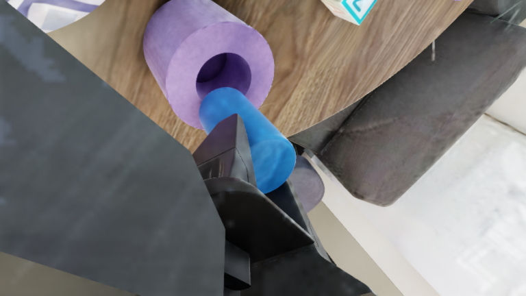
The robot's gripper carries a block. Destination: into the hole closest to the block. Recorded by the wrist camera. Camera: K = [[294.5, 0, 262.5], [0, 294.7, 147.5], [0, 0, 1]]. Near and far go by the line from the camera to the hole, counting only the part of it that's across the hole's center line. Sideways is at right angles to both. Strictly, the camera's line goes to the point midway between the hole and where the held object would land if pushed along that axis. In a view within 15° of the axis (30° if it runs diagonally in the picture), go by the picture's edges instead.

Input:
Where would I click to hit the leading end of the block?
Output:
(223, 111)
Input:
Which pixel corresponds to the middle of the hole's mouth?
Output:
(224, 82)
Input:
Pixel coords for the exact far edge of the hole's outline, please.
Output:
(239, 101)
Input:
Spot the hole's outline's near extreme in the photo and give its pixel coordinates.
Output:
(207, 60)
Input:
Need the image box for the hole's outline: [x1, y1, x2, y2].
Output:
[195, 52, 251, 108]
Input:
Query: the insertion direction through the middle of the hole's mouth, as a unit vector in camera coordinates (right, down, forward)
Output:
[-0.48, -0.58, 0.66]
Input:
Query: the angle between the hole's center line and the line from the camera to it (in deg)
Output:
34
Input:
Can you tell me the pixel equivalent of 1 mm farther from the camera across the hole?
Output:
1.5
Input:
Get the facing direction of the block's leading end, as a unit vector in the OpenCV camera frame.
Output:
[-0.40, -0.50, 0.77]
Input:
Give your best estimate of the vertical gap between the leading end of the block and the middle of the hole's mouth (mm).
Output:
4.4
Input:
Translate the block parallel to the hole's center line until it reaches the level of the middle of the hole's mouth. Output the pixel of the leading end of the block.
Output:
(220, 107)
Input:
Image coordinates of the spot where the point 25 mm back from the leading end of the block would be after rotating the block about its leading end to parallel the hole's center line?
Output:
(242, 134)
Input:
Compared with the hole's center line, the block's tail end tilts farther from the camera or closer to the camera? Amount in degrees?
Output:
9° closer
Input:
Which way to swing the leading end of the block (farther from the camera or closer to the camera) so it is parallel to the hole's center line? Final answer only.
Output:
closer
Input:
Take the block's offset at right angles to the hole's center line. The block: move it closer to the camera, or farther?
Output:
Closer
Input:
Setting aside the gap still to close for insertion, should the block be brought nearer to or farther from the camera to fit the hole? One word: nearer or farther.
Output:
nearer
